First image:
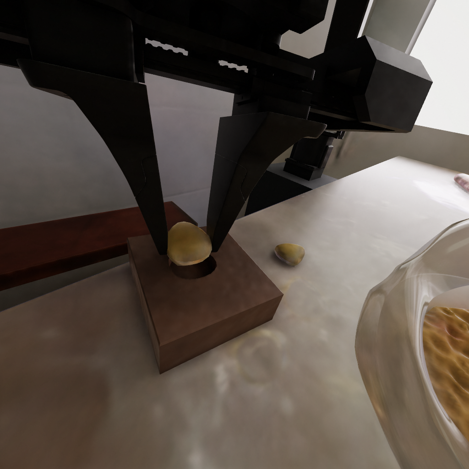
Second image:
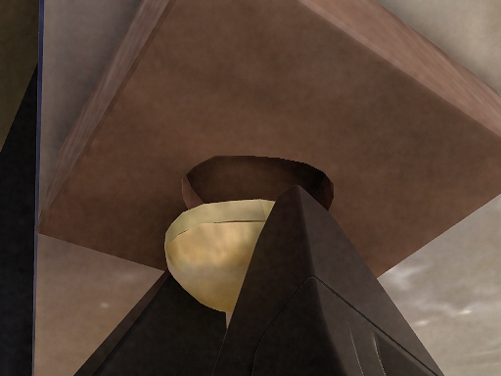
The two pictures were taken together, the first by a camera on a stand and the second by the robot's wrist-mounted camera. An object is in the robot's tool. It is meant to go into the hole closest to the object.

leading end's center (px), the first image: (185, 249)
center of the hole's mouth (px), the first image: (191, 260)
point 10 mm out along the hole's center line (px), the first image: (192, 246)
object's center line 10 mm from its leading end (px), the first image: (187, 236)
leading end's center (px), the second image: (237, 233)
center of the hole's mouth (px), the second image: (254, 203)
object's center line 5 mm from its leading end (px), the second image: (240, 257)
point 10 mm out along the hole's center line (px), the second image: (259, 245)
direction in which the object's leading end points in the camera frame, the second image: [-0.15, -0.78, 0.61]
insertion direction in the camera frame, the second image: [-0.07, -0.73, 0.68]
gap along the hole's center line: 0.66 cm
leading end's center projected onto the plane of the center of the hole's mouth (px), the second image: (235, 206)
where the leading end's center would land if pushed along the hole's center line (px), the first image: (185, 258)
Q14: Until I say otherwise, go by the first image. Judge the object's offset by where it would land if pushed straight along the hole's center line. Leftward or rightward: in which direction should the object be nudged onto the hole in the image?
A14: Rightward
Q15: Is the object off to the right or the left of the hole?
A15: It's off to the left.
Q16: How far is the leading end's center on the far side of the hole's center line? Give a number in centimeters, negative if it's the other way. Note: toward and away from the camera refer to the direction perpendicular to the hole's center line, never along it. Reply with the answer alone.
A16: 0.15
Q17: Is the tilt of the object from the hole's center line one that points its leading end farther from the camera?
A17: yes
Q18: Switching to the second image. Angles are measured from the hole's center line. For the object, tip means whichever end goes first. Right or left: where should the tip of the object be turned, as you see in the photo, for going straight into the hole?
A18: right
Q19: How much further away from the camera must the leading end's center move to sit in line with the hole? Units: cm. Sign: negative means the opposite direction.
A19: -0.04
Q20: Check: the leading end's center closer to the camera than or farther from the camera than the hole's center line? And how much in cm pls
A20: 0.04 cm farther
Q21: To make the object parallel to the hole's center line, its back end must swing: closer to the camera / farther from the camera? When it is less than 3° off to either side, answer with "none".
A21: closer
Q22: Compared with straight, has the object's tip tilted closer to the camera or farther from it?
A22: Closer to the camera.
